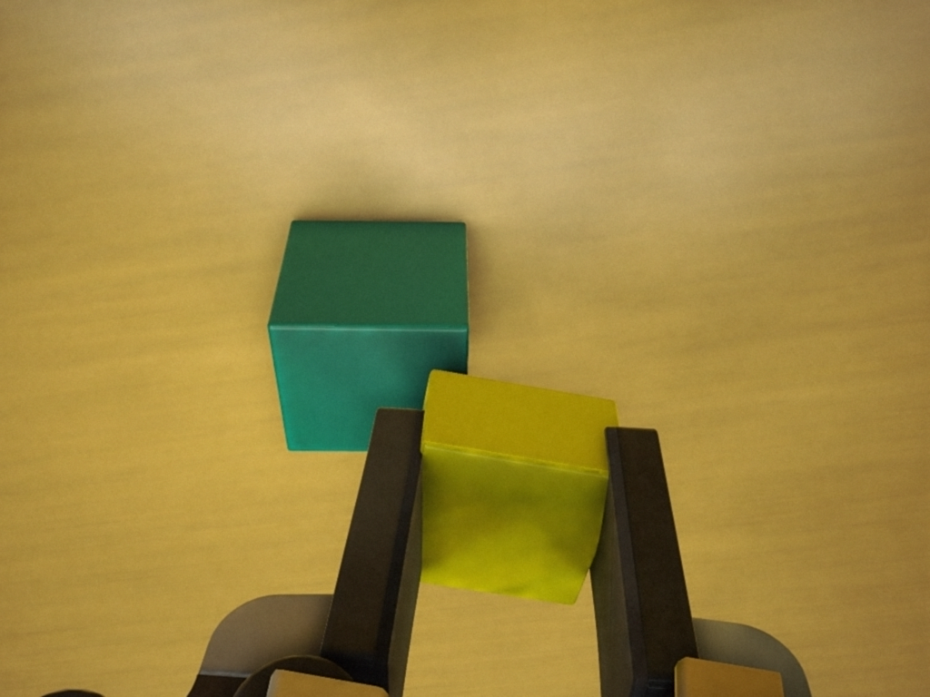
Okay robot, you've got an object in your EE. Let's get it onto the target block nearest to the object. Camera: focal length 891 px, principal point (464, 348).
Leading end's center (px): (504, 452)
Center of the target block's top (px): (372, 394)
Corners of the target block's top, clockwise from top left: (264, 324), (470, 326), (465, 454), (286, 453)
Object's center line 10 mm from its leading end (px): (504, 503)
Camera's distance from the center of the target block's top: 13.8 cm
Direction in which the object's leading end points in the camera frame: [0.04, -0.59, 0.81]
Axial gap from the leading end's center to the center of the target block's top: 12 mm
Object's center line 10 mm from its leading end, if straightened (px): (508, 508)
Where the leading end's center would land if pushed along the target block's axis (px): (500, 391)
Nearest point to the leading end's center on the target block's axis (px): (367, 455)
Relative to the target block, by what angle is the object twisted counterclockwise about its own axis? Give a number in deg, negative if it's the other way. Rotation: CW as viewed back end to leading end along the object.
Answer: -8.9
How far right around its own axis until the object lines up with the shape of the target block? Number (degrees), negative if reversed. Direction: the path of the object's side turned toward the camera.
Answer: -8.9
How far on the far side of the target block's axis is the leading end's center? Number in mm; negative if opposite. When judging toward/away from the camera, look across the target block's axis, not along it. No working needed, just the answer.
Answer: -1
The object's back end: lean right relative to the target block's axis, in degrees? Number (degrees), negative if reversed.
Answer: -3.5
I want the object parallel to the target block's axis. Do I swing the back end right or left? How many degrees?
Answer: Right, 3.5°
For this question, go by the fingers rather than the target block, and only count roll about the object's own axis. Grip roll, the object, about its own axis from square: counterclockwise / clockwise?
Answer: Clockwise
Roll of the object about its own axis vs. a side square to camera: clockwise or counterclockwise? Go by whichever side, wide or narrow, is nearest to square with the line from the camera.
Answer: Clockwise
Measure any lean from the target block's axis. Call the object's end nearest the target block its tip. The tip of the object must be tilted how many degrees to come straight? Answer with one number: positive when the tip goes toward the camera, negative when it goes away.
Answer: +5.7°
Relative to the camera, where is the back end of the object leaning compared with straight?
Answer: Toward the camera
